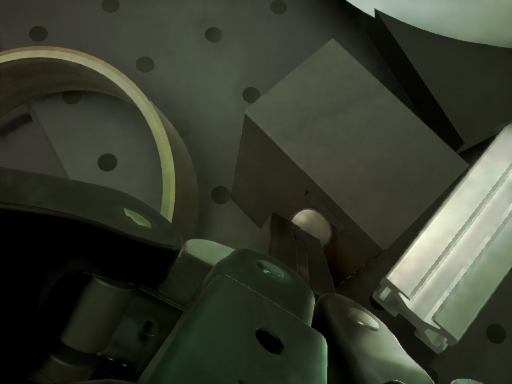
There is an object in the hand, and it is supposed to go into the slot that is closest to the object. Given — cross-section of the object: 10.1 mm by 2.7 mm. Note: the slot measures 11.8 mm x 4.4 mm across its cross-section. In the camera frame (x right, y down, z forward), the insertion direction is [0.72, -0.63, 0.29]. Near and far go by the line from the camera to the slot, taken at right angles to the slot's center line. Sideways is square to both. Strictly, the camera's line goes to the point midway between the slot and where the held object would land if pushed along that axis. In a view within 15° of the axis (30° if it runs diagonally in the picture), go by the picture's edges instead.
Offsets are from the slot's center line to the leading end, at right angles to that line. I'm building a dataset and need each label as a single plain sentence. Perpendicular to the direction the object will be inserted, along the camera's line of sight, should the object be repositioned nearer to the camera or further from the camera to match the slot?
It should be repositioned nearer to the camera.

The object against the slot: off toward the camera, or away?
away

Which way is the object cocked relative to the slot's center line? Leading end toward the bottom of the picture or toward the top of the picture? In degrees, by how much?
10° up

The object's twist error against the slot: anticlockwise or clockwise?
The twist error is clockwise.

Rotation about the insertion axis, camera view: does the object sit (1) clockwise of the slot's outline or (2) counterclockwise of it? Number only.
1

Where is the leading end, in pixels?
[321, 214]

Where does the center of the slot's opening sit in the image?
[324, 211]

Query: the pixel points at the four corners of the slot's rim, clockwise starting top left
[307, 189], [345, 228], [341, 233], [303, 195]

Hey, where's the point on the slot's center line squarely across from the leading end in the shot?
[322, 212]

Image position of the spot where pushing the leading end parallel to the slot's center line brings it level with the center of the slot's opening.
[322, 213]
